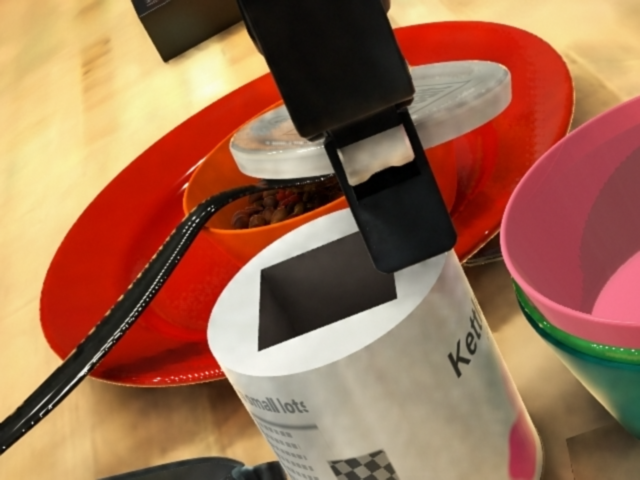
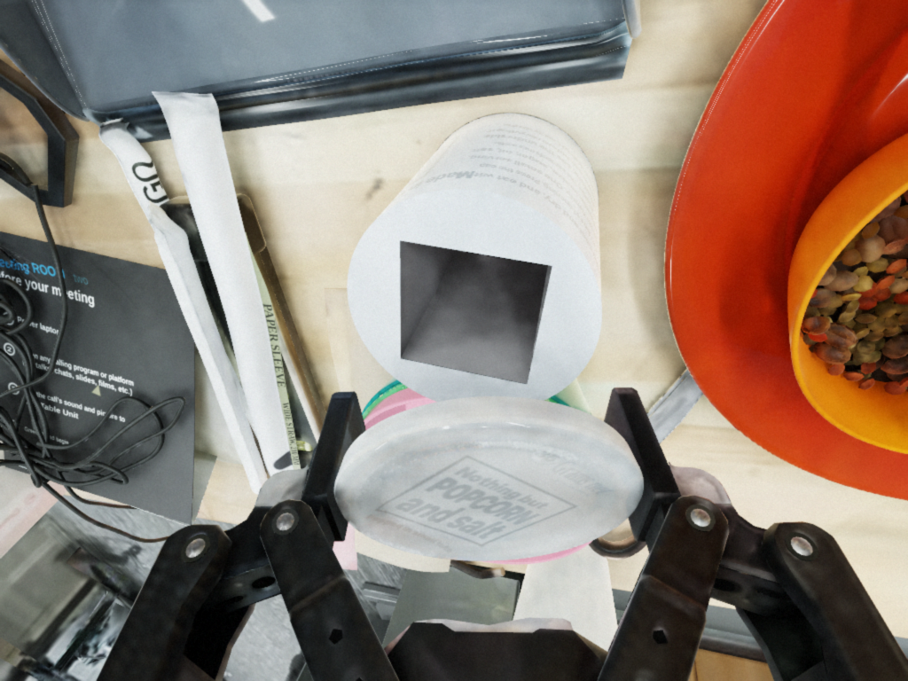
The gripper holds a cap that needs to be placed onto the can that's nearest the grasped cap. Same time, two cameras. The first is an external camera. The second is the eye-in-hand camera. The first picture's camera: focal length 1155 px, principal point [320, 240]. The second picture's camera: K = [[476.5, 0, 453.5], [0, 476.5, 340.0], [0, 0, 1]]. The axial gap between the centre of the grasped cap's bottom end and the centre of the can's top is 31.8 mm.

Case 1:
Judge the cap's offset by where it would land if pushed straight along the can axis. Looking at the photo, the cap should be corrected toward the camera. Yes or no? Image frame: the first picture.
Yes

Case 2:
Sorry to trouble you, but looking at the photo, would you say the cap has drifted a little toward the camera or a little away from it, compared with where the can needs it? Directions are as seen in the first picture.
away

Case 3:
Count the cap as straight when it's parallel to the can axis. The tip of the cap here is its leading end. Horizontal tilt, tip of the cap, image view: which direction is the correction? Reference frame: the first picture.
Right

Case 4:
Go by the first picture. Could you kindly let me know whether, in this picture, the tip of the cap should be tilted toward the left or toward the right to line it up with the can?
The tip should be tilted toward the right.

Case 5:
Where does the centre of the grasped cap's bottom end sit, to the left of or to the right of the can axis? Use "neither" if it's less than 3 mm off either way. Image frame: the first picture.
right

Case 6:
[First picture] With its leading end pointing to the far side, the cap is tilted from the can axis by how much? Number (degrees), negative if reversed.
-12.0
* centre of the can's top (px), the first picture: [324, 283]
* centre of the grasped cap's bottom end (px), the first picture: [373, 128]
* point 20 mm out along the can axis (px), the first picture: [294, 228]
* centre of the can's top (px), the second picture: [467, 317]
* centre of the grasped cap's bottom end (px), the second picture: [485, 482]
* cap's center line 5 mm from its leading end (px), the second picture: [486, 499]
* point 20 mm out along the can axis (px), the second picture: [450, 360]
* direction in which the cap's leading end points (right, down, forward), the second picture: [0.00, -0.73, 0.69]
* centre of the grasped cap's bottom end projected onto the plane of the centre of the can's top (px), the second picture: [503, 401]
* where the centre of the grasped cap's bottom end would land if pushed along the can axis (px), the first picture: [416, 218]

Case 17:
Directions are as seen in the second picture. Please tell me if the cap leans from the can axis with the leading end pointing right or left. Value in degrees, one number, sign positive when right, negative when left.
-14.8

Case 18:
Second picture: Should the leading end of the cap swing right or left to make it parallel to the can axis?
right
